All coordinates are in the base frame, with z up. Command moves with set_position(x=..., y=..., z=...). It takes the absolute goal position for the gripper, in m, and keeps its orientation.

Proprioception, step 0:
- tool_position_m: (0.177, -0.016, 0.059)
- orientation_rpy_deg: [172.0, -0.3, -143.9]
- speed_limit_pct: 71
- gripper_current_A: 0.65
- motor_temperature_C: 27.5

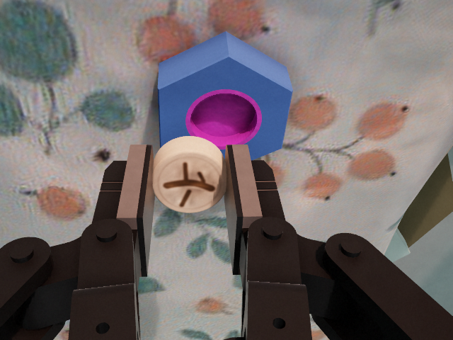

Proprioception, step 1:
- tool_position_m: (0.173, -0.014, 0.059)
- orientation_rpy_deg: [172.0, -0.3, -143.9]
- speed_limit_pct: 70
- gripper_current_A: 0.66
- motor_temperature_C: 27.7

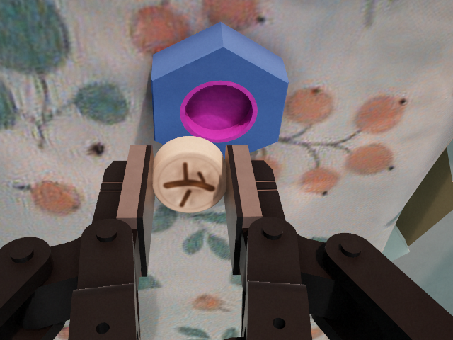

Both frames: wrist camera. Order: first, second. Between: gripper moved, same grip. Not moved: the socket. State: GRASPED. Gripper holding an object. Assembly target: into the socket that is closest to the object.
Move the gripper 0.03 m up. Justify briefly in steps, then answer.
Now at (0.173, -0.014, 0.059)
Move by (0.000, 0.000, 0.030)
x: 0.173 + 0.000 = 0.173
y: -0.014 + 0.000 = -0.014
z: 0.059 + 0.030 = 0.089
Final answer: set_position(x=0.173, y=-0.014, z=0.089)
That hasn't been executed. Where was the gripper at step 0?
(0.177, -0.016, 0.059)
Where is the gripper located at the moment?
(0.173, -0.014, 0.059)
